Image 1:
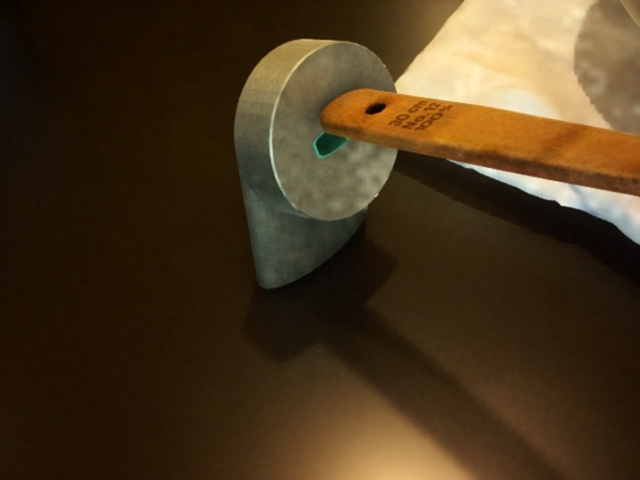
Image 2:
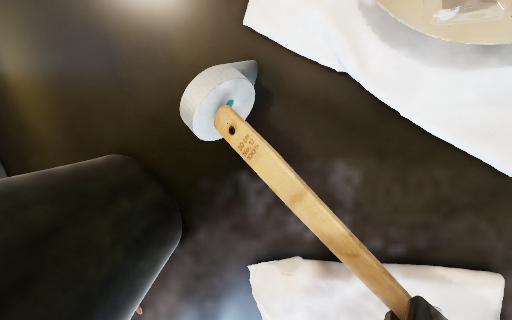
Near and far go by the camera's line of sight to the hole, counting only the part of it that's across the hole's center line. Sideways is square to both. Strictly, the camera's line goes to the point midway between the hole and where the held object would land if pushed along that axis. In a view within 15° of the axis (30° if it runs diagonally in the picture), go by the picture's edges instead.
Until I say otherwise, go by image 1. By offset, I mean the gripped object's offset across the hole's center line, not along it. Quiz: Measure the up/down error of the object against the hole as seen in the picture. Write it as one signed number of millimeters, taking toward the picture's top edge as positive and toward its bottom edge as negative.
+7.7 mm
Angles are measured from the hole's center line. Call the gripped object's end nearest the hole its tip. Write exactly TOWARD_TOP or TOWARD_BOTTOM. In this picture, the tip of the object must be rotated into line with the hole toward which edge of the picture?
TOWARD_BOTTOM
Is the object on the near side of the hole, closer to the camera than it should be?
Yes
